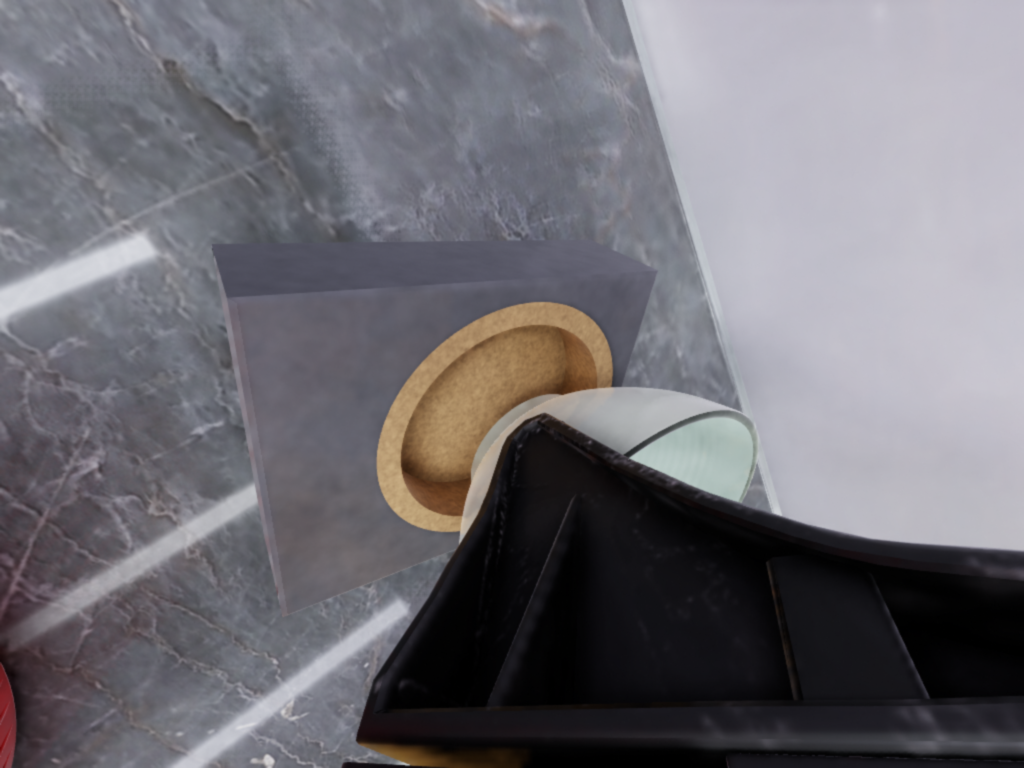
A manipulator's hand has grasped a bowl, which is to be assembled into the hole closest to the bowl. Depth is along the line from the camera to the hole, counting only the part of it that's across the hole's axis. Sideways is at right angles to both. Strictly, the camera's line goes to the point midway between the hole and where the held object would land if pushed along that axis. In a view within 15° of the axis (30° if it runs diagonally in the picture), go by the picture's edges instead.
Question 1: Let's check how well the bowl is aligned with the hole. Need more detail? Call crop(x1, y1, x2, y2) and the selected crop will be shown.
crop(260, 220, 690, 650)
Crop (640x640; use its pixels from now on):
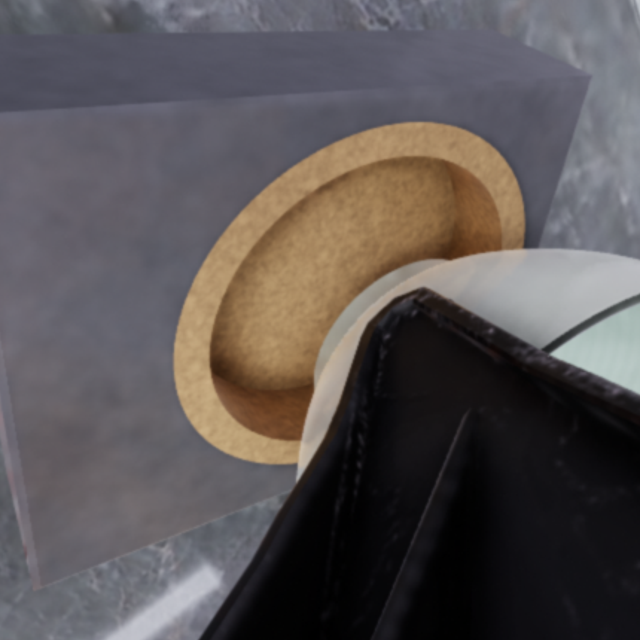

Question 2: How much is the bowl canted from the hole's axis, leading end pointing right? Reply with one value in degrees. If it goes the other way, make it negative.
0

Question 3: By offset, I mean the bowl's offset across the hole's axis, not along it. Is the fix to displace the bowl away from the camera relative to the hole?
No

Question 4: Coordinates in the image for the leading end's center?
(401, 344)

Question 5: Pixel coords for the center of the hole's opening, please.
(370, 310)

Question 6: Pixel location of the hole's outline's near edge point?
(282, 214)

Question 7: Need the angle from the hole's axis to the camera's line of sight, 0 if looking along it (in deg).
50°

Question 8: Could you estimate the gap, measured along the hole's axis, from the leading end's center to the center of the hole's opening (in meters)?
0.002 m

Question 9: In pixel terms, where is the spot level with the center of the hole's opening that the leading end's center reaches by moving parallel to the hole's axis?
(397, 340)

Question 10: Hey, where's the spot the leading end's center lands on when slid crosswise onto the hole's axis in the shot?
(375, 315)
